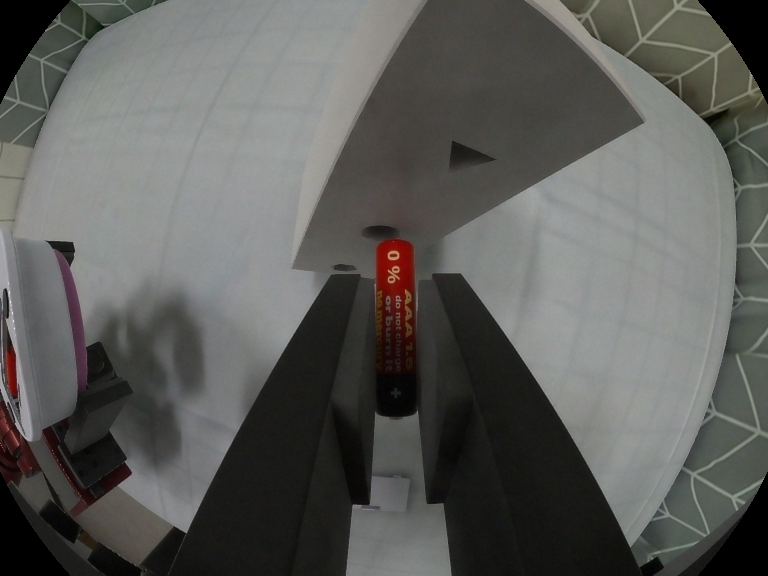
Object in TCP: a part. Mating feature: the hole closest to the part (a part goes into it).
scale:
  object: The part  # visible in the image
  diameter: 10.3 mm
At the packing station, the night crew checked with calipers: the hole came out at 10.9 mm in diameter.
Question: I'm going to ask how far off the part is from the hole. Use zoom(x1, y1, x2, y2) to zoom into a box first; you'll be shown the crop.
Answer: zoom(300, 180, 490, 370)
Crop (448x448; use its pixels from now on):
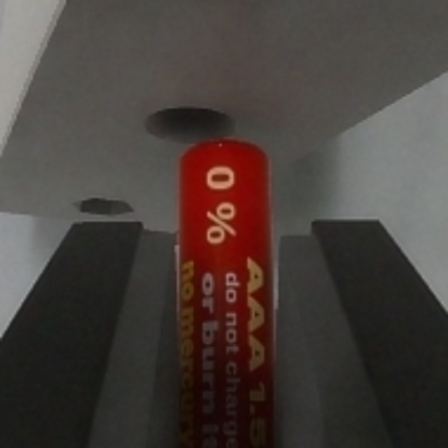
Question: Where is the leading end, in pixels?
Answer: (224, 154)
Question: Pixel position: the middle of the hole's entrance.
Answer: (190, 126)
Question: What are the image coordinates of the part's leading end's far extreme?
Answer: (223, 171)
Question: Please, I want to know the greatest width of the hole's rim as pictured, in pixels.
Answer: 94 px
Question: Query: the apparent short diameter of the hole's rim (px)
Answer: 36 px
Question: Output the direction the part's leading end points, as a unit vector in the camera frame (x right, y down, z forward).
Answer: [0.00, -0.96, 0.28]
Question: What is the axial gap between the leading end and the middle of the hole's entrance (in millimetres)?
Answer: 3.3 mm
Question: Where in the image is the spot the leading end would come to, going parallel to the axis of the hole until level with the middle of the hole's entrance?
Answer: (224, 126)
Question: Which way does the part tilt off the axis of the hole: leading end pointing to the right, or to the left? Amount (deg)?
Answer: Left, 1 degree
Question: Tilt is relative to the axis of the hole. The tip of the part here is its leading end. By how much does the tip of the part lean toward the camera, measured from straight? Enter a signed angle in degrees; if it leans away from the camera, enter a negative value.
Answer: -4°
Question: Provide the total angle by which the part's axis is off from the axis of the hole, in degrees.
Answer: 5 degrees
